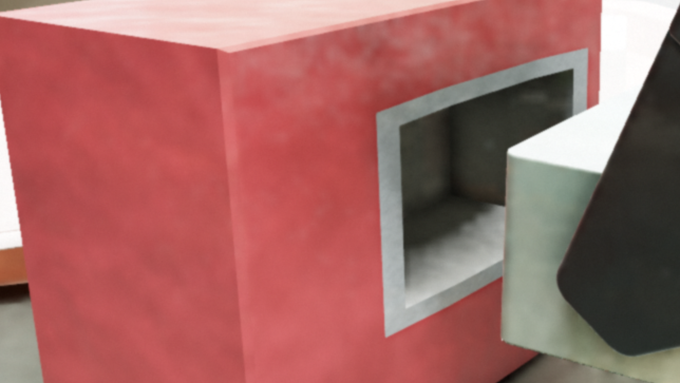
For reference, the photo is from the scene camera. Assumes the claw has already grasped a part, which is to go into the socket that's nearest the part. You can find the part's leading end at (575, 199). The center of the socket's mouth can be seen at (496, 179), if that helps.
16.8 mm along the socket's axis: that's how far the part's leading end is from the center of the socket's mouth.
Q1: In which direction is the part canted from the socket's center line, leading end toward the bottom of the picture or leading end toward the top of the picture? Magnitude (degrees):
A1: 1° up
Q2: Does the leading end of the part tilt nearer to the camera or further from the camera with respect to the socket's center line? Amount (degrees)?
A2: 5° nearer
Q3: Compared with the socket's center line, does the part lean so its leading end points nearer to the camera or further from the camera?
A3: Nearer
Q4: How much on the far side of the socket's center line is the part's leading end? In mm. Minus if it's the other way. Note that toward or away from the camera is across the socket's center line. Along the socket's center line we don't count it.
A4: -8.4
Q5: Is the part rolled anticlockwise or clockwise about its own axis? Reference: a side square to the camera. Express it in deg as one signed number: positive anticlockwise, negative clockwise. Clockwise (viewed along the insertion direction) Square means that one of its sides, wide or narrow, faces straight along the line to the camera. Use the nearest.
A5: 21
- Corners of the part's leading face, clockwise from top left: (500, 152), (643, 81), (631, 234), (494, 340)
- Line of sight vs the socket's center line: 58°
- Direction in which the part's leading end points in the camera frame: [-0.89, -0.20, 0.41]
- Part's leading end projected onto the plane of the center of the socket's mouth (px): (460, 176)
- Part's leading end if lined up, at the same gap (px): (607, 200)
